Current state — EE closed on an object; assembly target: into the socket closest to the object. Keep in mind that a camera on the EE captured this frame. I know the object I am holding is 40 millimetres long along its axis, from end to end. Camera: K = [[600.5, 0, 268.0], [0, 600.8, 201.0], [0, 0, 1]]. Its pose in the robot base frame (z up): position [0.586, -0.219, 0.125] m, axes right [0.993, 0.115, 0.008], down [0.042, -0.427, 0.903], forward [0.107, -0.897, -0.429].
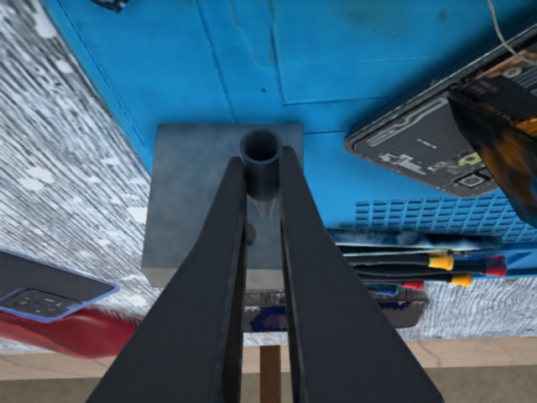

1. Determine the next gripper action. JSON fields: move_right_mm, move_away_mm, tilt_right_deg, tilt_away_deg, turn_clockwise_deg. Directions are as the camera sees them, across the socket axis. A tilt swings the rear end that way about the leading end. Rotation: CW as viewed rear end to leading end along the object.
{"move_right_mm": -8.1, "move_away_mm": 4.6, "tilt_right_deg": 0, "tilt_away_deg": 0, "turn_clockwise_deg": 0}
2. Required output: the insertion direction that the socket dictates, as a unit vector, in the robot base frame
[0.13, -0.99, 0.00]
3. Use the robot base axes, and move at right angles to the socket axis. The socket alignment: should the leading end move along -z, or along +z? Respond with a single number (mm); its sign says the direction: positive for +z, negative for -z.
-3.7
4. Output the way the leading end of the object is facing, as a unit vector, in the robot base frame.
[0.13, -0.99, 0.00]
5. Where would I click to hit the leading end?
[265, 214]
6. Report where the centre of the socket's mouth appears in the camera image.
[241, 234]
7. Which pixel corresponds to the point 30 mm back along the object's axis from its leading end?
[263, 165]
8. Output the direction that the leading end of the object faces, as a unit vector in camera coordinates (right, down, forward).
[0.01, 0.43, 0.90]
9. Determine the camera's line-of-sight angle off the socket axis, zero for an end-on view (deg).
22.5 degrees
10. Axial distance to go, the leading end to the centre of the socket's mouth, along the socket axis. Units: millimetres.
24.2 mm
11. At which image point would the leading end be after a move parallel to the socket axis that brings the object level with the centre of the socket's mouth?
[267, 244]
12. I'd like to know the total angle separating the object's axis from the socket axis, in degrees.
0.4 degrees
